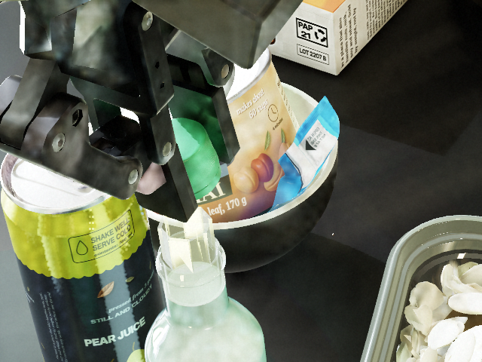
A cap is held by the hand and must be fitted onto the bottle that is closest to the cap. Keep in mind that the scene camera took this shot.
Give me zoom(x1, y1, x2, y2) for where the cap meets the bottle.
zoom(120, 120, 270, 270)
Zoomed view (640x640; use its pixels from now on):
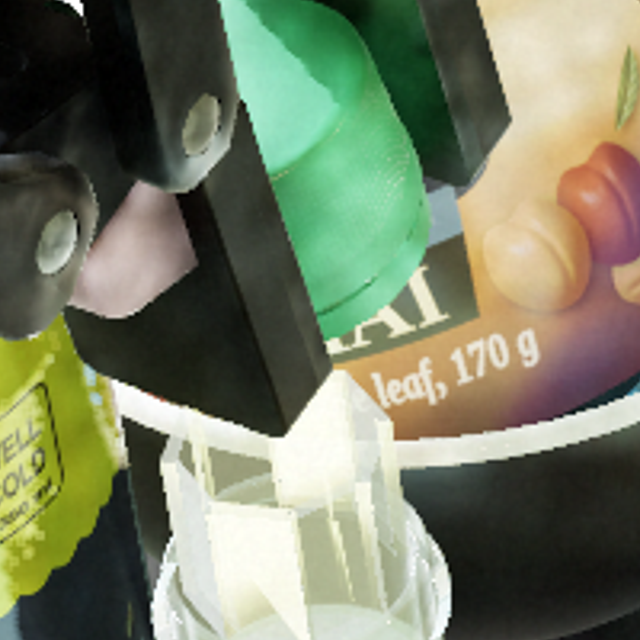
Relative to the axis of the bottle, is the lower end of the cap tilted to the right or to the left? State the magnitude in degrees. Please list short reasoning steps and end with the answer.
Lower end at (295, 247)
10 mm back along its center line: (260, 169)
If it were straight, that would be at (281, 159)
The difference has a component of 22.6 px to the left
At about 11.81 px/mm, that's 22.6 / 11.81 = 1.9 mm
Its tail end leans asin(1.9 / 10) = 11° that way, so its lower end points to the right
Final answer: 11° right
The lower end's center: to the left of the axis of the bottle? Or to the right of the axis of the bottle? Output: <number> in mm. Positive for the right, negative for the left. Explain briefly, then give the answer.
Lower end at (295, 247), bottle at (275, 441)
Gap along the axis ≈ 17.3 mm
Pushed straight on, it lands at (317, 395)
Its miss has a component of 48.5 px to the right
Scale that way ≈ 11.46 px/mm
Offset = 48.5 / 11.46 = 4.2 mm
Final answer: 4.2
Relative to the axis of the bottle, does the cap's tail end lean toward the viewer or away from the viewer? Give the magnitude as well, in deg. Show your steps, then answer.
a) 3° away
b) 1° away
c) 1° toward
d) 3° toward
If it were straight, the cap would be seen about 49° from end-on
It's seen about 46° from end-on
Its tail end leans 49 - 46 = 3° toward the viewer, so its lower end points away from the viewer
Final answer: d
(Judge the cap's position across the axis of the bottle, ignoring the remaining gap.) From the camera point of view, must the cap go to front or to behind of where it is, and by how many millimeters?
To front, 5.0 mm
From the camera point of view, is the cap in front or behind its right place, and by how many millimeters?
Behind, 5.0 mm
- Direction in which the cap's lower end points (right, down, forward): [0.27, 0.66, 0.71]
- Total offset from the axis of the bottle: 6.5 mm
